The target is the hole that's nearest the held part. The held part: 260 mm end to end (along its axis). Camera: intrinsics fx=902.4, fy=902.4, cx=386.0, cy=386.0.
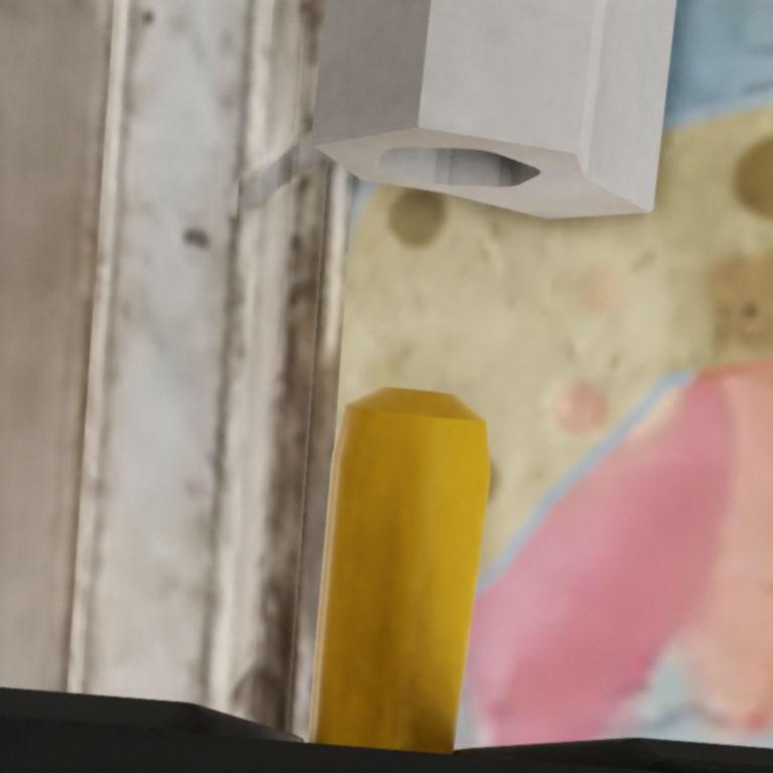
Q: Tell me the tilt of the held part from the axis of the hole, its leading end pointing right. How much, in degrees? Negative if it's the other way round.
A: 0

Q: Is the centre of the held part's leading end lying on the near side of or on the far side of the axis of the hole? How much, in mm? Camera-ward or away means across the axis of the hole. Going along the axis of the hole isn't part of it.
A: 7.1 mm to the near side

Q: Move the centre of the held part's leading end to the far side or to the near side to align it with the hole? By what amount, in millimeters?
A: 7.1 mm to the far side

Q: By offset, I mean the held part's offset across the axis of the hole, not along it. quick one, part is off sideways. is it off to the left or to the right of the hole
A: to the left

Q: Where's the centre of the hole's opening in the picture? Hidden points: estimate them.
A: (456, 168)

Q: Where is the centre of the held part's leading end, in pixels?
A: (418, 389)

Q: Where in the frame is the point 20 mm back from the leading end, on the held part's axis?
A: (402, 537)

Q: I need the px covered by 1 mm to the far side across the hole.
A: 1.6

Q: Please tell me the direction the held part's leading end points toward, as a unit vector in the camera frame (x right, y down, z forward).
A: [0.11, -0.99, -0.02]

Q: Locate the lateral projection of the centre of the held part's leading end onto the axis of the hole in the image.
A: (432, 390)

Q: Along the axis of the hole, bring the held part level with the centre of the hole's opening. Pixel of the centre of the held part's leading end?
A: (443, 155)

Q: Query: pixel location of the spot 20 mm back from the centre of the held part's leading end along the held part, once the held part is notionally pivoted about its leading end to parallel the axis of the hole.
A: (402, 537)
